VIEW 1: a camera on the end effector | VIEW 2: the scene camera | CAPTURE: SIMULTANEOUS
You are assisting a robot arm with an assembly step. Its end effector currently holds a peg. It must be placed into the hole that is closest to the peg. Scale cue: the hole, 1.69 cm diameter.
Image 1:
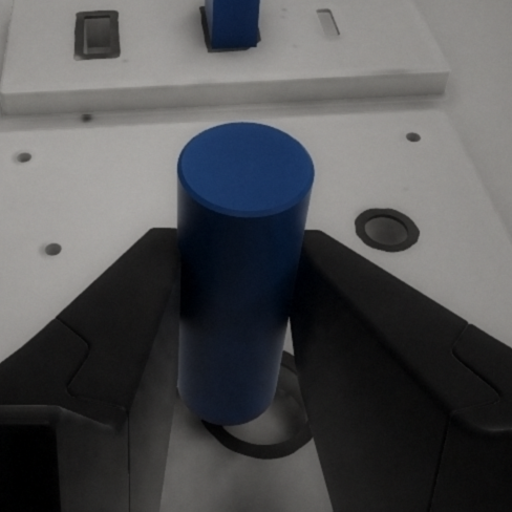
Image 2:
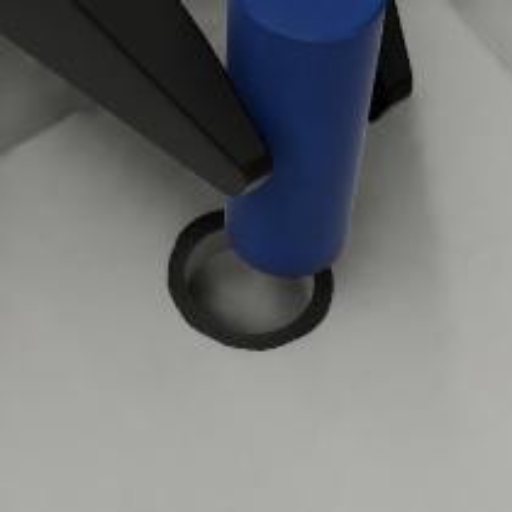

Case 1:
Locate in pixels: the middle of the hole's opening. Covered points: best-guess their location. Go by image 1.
[260, 399]
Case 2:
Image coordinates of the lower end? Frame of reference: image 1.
[226, 382]
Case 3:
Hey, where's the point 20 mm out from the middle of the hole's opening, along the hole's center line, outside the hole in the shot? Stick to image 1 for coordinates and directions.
[269, 328]
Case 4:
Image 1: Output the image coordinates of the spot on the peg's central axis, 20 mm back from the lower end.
[232, 310]
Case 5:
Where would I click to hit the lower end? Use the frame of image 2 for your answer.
[287, 227]
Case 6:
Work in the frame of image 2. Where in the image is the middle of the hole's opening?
[250, 277]
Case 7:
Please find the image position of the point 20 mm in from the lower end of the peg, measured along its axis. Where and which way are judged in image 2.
[295, 140]
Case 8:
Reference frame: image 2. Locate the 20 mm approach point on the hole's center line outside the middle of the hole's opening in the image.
[259, 202]
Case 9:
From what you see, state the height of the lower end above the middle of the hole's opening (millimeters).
6.7
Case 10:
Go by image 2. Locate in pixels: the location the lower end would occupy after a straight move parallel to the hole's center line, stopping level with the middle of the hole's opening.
[283, 250]
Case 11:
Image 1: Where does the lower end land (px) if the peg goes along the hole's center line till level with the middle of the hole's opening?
[225, 403]
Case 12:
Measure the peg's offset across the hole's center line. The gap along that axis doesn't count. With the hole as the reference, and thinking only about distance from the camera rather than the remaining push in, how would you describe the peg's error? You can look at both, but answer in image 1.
Closer to the camera than the target
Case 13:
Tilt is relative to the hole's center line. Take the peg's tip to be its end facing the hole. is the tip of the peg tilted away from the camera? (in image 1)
yes
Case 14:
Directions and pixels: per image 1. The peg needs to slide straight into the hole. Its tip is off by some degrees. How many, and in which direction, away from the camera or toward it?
2 degrees, away from the camera.
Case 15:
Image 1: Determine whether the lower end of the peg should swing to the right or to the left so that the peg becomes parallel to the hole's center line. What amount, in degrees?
1° right
